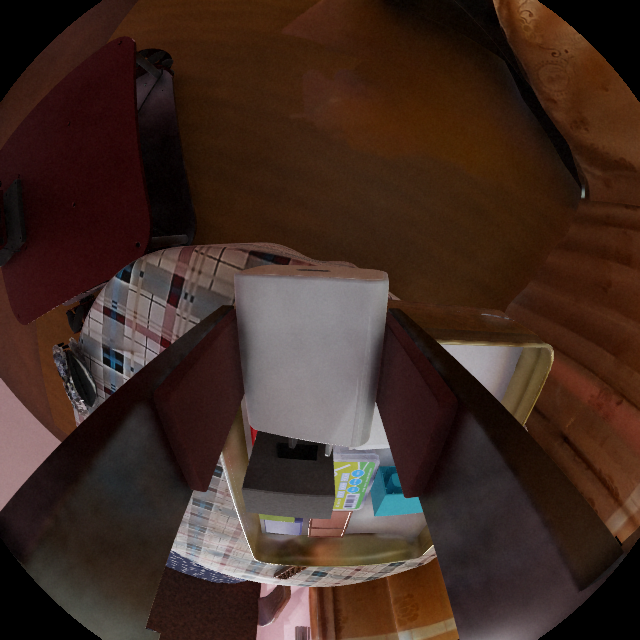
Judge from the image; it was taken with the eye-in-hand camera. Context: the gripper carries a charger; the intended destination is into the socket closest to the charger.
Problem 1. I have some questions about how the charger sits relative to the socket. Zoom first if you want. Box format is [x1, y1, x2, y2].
[220, 300, 410, 490]
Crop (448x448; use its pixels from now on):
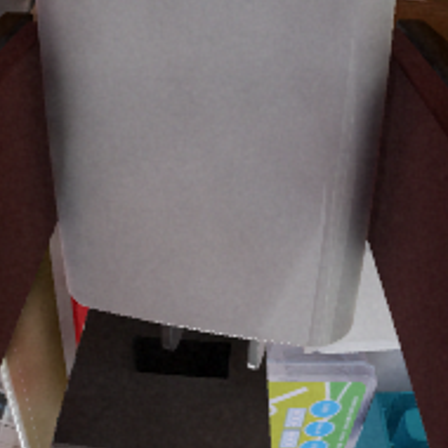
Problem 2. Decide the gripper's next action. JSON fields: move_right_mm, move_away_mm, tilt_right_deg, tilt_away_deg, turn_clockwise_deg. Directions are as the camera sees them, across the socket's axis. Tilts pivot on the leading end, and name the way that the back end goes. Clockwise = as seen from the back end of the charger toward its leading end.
{"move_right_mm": -5.1, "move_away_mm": 1.9, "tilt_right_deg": 3, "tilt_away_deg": -1, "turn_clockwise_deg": -15}
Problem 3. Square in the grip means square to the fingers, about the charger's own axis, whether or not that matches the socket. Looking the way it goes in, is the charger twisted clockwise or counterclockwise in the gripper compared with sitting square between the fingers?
It's twisted clockwise in the gripper.
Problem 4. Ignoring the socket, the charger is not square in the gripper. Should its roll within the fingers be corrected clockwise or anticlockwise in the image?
Anticlockwise
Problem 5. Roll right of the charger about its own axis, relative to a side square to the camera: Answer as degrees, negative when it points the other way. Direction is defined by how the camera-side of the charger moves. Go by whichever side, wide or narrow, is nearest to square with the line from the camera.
-16
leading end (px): [214, 354]
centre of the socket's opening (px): [179, 357]
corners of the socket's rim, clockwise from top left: [132, 335], [230, 342], [230, 378], [125, 370]
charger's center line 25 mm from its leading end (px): [214, 216]
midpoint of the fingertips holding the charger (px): [211, 116]
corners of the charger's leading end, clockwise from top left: [174, 332], [265, 350], [256, 376], [162, 356]
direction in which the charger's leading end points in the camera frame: [-0.02, 0.95, 0.31]
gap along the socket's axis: 3.2 mm
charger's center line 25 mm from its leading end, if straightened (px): [225, 218]
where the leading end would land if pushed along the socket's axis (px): [213, 368]
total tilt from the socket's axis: 3°
